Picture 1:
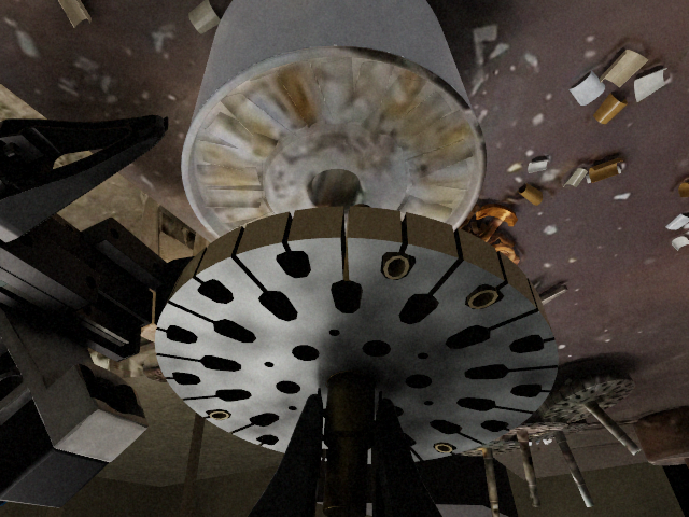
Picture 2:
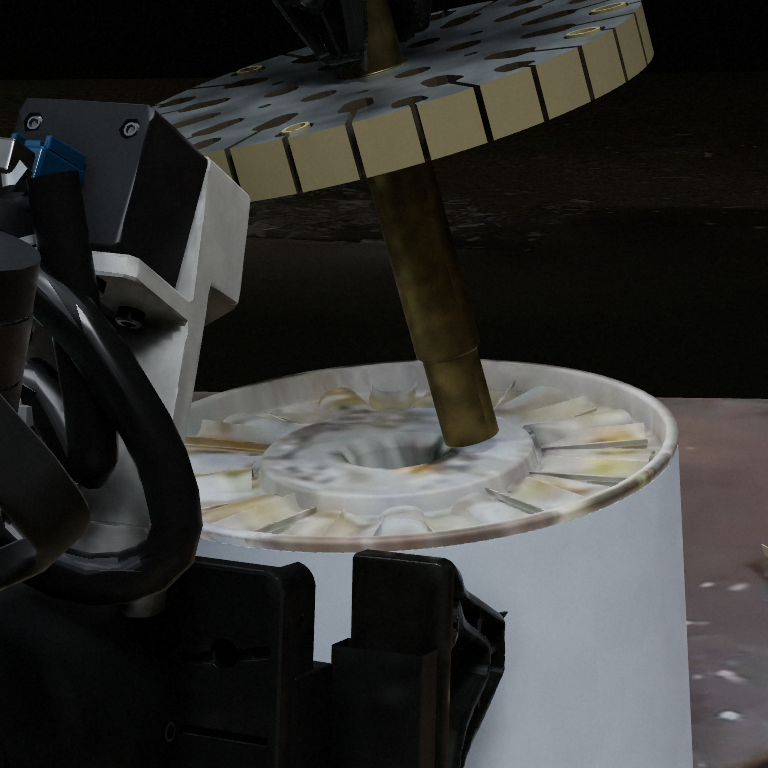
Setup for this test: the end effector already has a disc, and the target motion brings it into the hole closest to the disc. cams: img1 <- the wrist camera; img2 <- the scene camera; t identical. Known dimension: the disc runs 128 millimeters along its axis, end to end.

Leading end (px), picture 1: (361, 214)
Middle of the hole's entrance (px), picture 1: (336, 191)
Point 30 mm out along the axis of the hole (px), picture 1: (338, 242)
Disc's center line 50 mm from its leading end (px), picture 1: (356, 293)
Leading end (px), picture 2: (472, 437)
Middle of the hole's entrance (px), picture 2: (396, 449)
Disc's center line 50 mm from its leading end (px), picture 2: (417, 235)
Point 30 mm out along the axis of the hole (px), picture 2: (387, 327)
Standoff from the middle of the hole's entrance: 2.2 mm
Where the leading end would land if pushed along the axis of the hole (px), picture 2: (472, 446)
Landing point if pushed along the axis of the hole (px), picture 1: (360, 211)
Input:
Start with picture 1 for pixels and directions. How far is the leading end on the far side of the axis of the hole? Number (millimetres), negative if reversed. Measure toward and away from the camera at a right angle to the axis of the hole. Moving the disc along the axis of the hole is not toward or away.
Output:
14.3
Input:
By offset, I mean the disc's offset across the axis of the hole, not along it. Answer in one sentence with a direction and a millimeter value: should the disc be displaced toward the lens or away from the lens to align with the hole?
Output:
It should be displaced 14.3 mm toward the lens.
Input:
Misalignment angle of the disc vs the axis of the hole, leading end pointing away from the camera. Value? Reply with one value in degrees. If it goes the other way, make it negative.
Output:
9.5
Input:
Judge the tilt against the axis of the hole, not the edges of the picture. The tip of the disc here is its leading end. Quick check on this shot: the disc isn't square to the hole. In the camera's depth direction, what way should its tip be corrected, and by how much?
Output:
Toward the camera, 9.5°
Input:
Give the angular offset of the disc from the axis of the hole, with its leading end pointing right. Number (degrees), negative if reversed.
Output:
5.7
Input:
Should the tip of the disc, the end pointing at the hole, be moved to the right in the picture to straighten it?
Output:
No
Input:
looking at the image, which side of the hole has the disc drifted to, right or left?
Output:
right
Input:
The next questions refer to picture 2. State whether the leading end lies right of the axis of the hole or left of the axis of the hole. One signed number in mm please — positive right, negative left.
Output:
17.9
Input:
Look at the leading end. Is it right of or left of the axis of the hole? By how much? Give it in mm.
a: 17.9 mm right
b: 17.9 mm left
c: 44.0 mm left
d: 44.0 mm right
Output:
a
